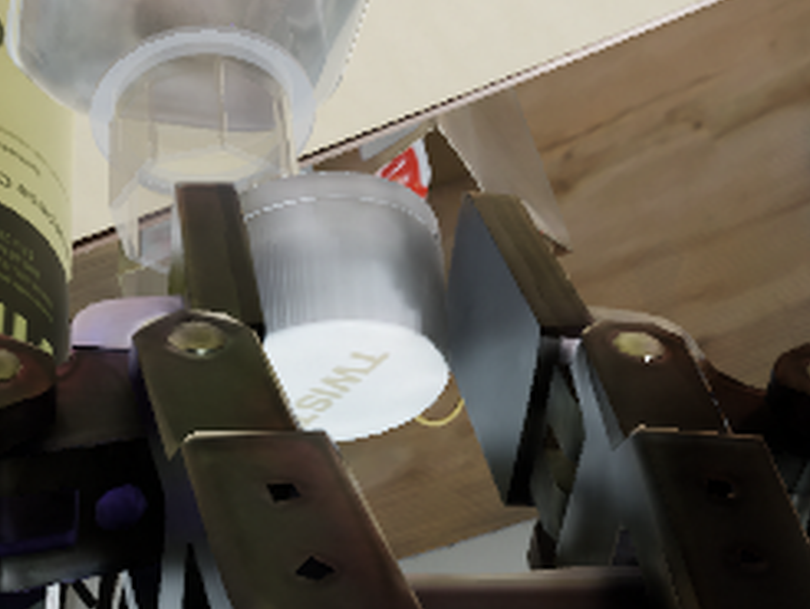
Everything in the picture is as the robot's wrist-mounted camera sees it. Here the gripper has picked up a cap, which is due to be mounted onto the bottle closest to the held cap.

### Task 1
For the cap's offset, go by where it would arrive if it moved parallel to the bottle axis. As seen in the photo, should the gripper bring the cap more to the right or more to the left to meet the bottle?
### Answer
It should bring it more to the left.

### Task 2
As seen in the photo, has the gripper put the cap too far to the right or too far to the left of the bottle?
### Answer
It has put it too far to the right.

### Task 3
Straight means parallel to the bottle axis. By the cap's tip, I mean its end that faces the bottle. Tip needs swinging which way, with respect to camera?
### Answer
Away from the camera.

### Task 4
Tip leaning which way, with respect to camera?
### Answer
Toward the camera.

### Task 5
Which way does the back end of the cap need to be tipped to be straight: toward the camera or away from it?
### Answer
The back end needs to be tipped toward the camera.
